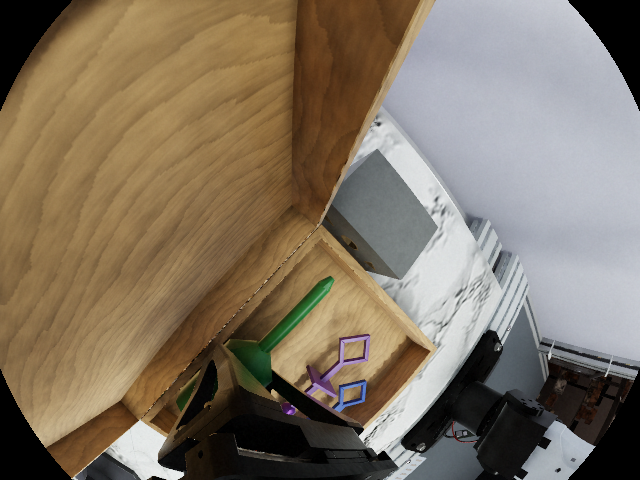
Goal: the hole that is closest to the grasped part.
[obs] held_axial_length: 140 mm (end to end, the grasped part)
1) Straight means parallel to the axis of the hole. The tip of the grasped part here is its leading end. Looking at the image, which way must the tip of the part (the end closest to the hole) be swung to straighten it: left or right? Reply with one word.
left

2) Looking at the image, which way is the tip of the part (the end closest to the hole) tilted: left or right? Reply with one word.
right

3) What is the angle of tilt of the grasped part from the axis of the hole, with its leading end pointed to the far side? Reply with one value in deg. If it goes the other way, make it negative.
-5

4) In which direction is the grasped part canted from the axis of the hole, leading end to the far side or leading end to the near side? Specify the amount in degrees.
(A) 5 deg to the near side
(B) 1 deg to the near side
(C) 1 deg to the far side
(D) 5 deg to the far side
A

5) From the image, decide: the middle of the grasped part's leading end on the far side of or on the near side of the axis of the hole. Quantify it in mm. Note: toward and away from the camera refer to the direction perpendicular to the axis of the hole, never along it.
Unclear from this view: somewhere between 1.0 mm to the near side and 9.0 mm to the far side. I'd look again from closer, or from another side.

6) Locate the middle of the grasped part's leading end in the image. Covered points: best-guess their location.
(332, 277)

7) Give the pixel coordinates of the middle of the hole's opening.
(349, 242)

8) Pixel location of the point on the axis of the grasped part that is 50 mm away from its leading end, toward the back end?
(276, 335)

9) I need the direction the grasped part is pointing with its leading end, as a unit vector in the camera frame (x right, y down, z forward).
[0.69, -0.72, 0.11]

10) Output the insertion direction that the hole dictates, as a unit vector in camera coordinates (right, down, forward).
[0.66, -0.72, 0.20]

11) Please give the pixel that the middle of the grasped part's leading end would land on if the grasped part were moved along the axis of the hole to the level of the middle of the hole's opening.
(356, 250)
